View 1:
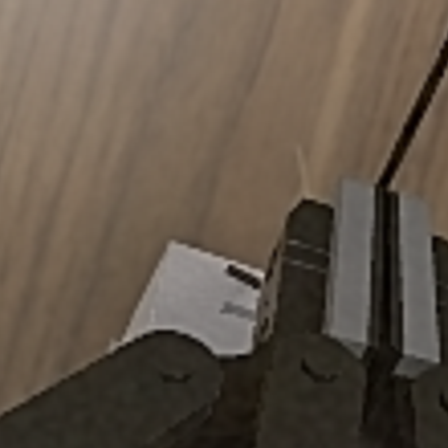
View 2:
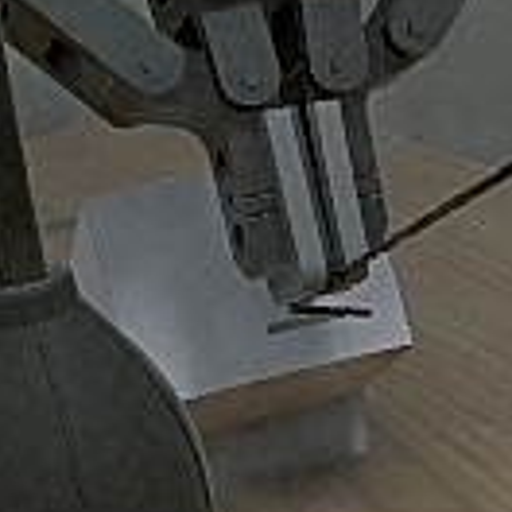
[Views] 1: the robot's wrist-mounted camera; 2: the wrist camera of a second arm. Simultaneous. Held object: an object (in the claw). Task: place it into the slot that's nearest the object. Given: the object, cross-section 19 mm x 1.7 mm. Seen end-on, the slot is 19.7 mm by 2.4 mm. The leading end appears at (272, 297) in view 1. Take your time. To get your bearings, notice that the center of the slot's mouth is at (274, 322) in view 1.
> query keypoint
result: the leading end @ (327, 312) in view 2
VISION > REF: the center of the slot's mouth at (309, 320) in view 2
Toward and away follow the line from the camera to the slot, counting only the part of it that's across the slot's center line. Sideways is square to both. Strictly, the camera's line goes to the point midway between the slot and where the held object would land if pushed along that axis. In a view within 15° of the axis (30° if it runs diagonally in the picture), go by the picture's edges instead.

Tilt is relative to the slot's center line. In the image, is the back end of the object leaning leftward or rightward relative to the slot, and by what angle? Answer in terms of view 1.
Leftward, 5.7°
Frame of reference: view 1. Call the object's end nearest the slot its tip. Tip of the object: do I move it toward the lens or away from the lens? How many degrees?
Away from the lens, 4.1°
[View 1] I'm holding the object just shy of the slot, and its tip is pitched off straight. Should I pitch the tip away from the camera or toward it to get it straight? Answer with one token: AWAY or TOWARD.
AWAY
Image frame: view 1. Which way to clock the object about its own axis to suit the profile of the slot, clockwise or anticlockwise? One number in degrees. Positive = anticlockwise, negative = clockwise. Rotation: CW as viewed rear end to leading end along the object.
15.0
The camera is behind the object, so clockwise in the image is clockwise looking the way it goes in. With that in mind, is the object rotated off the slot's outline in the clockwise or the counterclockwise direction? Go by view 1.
It's rotated off in the clockwise direction.
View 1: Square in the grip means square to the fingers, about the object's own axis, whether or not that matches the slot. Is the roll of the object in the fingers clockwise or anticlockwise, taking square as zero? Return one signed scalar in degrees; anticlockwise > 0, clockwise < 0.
-14.9
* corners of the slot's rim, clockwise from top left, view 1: (223, 301), (325, 333), (324, 344), (221, 311)
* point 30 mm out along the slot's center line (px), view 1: (339, 220)
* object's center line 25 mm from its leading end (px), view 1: (317, 195)
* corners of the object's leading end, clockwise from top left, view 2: (286, 306), (368, 310), (367, 318), (286, 314)
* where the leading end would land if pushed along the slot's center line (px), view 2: (321, 319)
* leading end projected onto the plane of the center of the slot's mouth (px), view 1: (260, 316)
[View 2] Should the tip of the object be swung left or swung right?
It should be swung right.
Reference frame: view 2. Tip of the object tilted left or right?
Left
